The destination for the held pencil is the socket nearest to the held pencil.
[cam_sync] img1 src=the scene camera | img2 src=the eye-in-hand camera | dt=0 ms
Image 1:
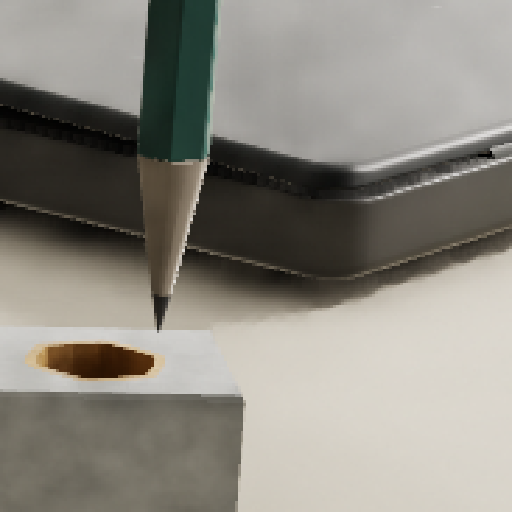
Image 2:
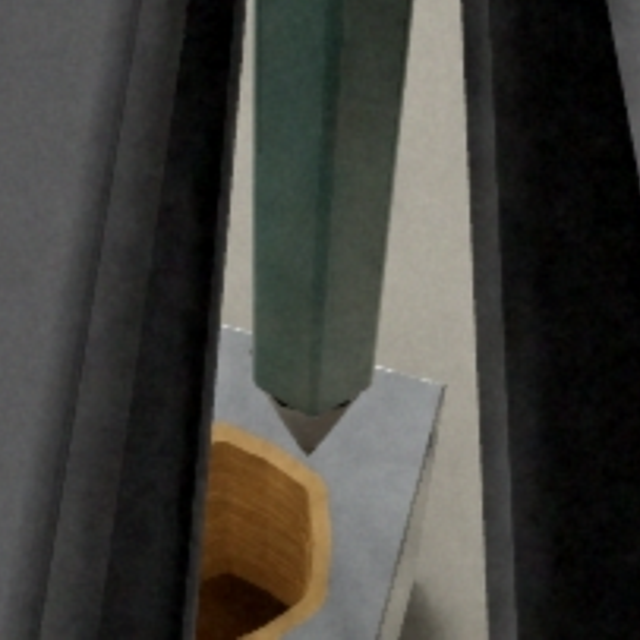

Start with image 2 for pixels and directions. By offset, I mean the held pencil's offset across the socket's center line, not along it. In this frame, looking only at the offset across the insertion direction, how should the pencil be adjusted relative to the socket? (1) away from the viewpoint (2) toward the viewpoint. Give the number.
2
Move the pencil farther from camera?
No
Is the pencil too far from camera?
Yes
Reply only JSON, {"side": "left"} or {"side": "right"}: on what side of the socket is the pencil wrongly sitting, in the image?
{"side": "right"}
